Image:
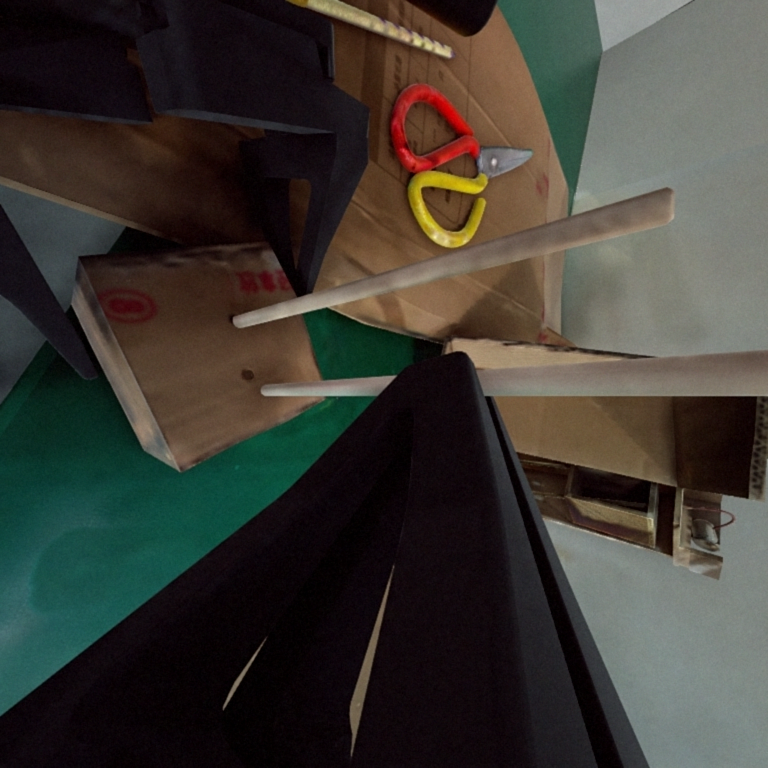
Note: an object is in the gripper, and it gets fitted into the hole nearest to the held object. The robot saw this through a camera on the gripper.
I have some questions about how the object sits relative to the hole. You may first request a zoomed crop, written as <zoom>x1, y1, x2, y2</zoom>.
<zoom>210, 340, 310, 440</zoom>
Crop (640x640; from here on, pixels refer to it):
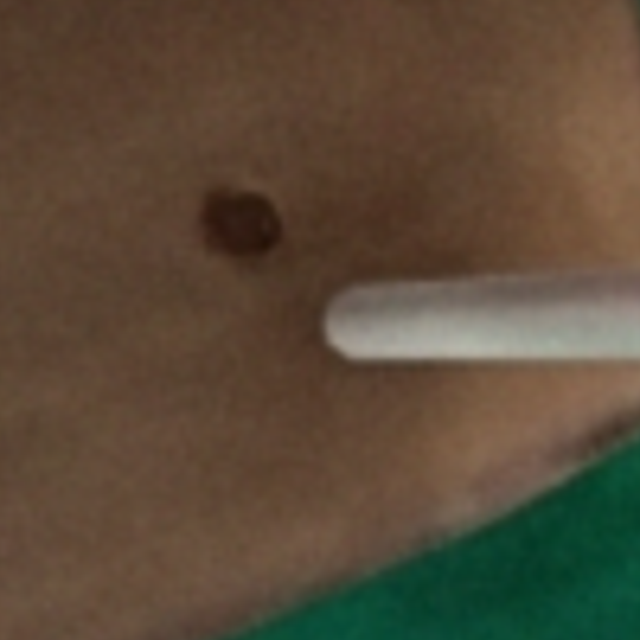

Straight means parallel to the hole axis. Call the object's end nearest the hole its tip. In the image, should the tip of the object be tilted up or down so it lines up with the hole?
up

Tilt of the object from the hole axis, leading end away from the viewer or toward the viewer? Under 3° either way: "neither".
Away

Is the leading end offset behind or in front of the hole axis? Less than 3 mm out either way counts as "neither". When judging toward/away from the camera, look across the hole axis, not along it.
Behind

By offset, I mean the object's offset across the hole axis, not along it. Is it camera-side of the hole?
No.

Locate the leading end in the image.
[356, 322]

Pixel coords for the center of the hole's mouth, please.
[247, 225]

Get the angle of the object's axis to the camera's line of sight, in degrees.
20

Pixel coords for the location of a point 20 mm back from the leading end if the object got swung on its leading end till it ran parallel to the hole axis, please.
[504, 331]

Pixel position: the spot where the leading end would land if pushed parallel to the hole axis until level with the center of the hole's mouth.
[336, 320]
